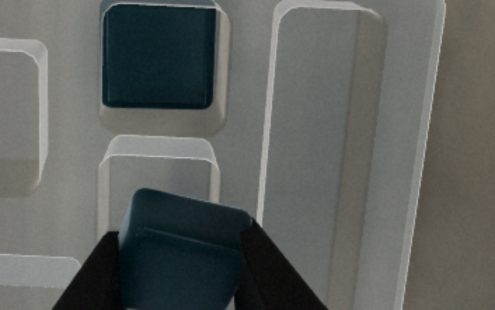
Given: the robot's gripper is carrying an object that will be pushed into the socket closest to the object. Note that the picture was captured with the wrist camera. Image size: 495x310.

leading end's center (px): (178, 233)
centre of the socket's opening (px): (157, 216)
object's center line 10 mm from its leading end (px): (177, 283)
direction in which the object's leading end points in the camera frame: [0.03, -0.53, 0.85]
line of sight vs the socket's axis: 30 degrees
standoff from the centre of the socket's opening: 6 mm
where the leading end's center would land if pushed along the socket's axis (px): (178, 214)
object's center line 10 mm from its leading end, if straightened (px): (178, 267)
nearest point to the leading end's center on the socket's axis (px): (156, 235)
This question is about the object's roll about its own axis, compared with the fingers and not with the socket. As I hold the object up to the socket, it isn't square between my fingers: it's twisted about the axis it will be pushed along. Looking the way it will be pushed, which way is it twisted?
Clockwise
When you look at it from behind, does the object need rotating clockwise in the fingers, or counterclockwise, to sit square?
counterclockwise
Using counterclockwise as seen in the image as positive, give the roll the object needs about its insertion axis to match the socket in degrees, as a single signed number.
13
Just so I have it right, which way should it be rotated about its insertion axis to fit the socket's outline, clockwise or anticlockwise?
Anticlockwise
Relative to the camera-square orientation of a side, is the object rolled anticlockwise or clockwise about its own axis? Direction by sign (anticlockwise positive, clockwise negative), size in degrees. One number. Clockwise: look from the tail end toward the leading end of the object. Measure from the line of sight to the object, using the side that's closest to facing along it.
-15
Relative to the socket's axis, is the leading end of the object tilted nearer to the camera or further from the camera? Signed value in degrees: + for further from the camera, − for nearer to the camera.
-19
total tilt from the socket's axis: 19 degrees
